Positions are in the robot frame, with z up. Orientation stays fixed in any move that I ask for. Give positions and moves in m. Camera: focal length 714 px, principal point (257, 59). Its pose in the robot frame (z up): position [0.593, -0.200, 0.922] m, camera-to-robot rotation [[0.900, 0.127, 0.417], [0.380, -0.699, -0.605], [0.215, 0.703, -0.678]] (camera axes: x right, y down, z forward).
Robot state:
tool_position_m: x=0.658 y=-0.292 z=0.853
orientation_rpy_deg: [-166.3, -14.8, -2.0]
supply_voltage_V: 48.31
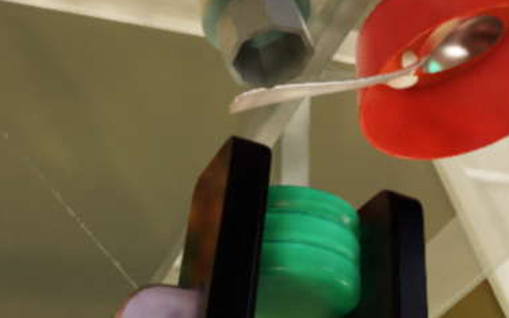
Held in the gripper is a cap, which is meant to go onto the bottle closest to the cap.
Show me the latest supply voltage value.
48.31 V
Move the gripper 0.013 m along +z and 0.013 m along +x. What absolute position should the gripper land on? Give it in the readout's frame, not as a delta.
x=0.671 y=-0.292 z=0.866
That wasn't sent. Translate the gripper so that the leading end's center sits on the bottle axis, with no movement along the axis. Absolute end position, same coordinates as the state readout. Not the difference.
x=0.661 y=-0.287 z=0.853
